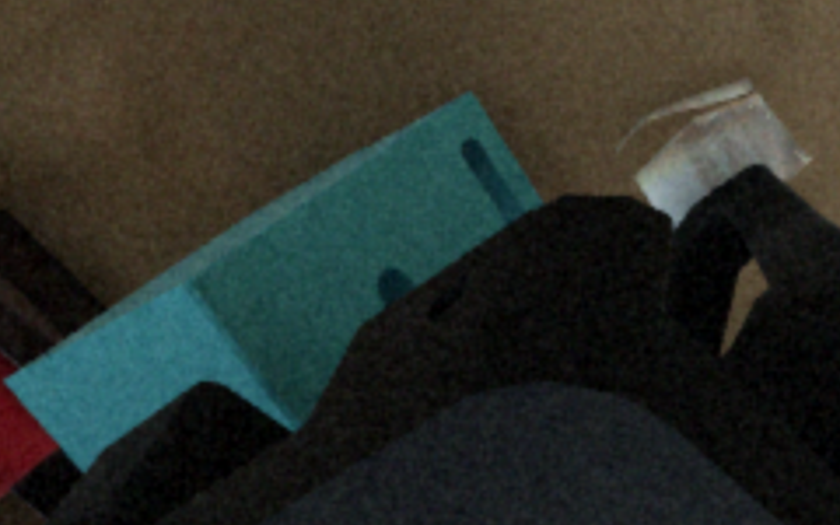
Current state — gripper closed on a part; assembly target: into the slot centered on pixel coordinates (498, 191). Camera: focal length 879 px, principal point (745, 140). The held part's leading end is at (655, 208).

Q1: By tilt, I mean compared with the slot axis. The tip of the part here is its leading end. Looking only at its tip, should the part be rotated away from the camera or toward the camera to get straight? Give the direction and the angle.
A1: Away from the camera, 14°

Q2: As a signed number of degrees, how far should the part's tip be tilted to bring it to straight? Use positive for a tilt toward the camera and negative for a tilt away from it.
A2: -14°

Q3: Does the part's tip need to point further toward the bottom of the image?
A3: No

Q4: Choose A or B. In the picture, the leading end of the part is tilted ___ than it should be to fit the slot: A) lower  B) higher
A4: A

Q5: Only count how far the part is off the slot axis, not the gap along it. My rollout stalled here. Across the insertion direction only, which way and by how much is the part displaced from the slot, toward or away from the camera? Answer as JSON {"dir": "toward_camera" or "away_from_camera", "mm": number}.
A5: {"dir": "toward_camera", "mm": 9.3}

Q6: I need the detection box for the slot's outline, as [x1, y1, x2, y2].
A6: [456, 133, 537, 249]

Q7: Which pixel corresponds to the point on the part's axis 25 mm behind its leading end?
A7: (780, 132)

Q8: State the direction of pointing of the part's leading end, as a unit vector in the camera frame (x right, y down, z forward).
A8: [-0.85, 0.52, 0.01]

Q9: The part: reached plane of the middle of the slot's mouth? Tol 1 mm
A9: no

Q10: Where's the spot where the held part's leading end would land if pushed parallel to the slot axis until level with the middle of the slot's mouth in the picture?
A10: (512, 277)

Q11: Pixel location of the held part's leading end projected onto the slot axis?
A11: (632, 122)
